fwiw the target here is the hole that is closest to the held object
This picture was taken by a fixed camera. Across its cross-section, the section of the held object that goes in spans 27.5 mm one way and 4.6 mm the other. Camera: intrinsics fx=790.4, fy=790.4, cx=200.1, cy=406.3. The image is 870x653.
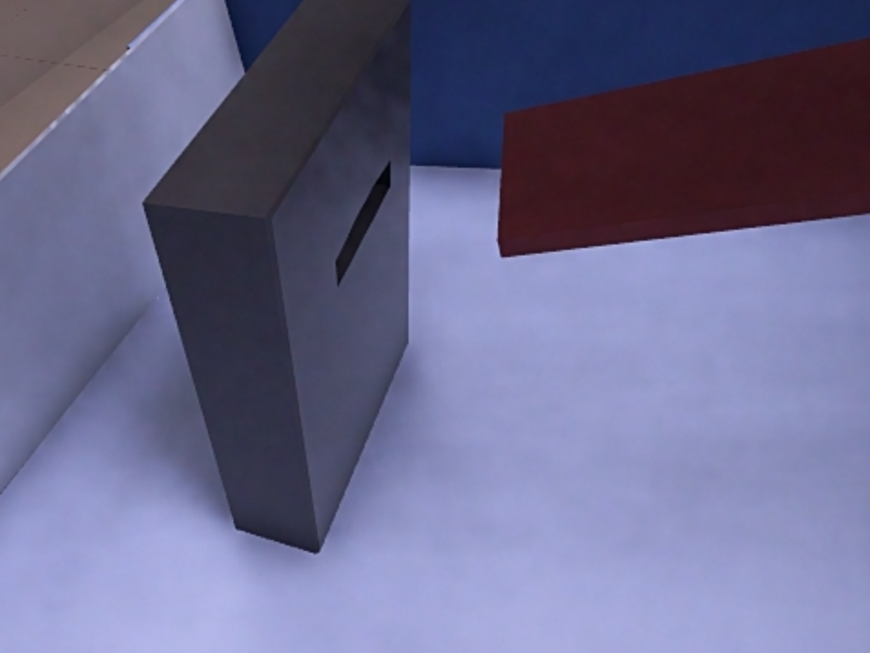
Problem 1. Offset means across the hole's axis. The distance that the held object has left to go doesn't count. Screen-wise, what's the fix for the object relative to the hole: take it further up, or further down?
Take it further down on the screen.
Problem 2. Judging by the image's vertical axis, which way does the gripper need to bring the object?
Down
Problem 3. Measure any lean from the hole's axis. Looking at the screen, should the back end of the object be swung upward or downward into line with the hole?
downward
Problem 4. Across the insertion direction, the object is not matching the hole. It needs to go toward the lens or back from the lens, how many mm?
Back from the lens, 4.6 mm.
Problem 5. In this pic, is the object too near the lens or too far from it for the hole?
Too near
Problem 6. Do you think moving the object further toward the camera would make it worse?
Yes
